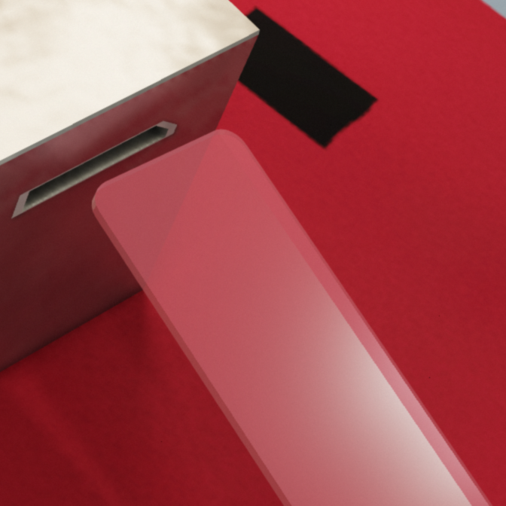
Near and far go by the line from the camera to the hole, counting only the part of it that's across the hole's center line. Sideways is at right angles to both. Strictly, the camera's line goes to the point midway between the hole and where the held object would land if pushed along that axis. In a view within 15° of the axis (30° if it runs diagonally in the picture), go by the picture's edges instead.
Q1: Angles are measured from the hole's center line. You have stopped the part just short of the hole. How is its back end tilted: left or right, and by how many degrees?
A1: Left, 11°
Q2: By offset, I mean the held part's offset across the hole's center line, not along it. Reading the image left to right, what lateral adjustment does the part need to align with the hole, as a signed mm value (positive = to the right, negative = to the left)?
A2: -9 mm
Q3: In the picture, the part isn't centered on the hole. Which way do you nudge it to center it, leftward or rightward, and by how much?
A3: Leftward, 9 mm
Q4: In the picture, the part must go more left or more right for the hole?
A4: More left
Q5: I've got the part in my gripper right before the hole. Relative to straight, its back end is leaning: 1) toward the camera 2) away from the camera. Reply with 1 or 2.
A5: 2
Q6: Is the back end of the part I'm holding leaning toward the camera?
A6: No.
